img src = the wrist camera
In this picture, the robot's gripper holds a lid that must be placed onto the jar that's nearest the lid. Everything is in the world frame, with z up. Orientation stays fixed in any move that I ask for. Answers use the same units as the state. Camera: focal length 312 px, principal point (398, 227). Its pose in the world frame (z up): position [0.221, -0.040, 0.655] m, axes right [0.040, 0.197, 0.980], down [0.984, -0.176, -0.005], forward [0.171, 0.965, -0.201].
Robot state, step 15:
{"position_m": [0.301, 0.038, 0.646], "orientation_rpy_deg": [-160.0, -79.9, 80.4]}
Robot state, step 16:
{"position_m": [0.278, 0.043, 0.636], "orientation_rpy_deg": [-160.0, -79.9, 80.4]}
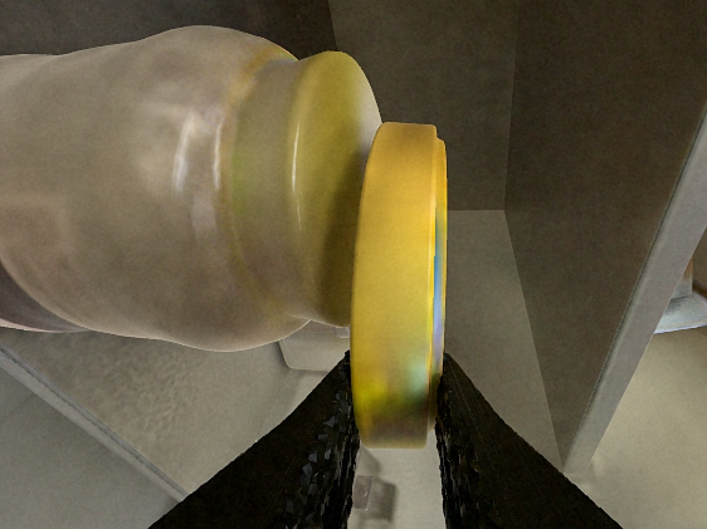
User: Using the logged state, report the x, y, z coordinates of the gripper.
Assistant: [0.278, 0.043, 0.636]
